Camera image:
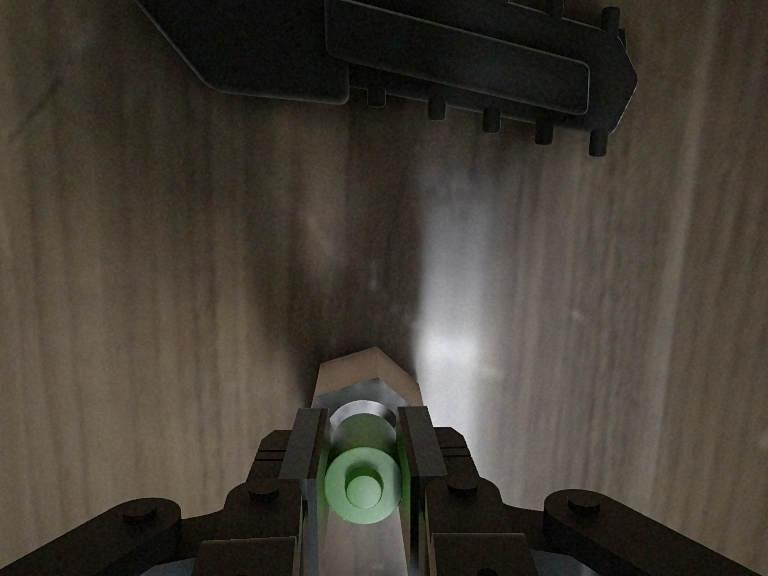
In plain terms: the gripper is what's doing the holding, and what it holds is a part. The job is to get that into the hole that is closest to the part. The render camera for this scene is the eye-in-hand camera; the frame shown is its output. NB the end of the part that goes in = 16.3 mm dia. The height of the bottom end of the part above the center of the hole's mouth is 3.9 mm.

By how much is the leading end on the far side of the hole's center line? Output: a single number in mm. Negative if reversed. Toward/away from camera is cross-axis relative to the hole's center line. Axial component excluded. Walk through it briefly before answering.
Leading end at (364, 445), hole at (363, 437)
Gap along the axis ≈ 3.9 mm
Pushed straight in, it lands at (364, 438)
Its miss has a component of 1.7 px to the far side
Scale that way ≈ 3.86 px/mm
Offset = 1.7 / 3.86 = 0.4 mm
Final answer: 0.4

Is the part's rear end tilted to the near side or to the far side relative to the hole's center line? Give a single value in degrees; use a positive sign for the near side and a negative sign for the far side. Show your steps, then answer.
Leading end at (364, 445)
20 mm back along its center line: (364, 477)
If it were straight, that would be at (364, 486)
The difference has a component of 9.1 px to the near side
At about 4.43 px/mm, that's 9.1 / 4.43 = 2.1 mm
Its rear end leans asin(2.1 / 20) = 6° that way, so its leading end points to the far side
Final answer: 6

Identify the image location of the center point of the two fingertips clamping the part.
(363, 461)

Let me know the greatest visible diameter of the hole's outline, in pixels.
78 px

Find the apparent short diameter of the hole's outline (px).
72 px

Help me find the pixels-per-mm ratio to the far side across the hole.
3.9

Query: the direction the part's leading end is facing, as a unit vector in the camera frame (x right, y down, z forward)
[-0.03, -0.10, 0.99]
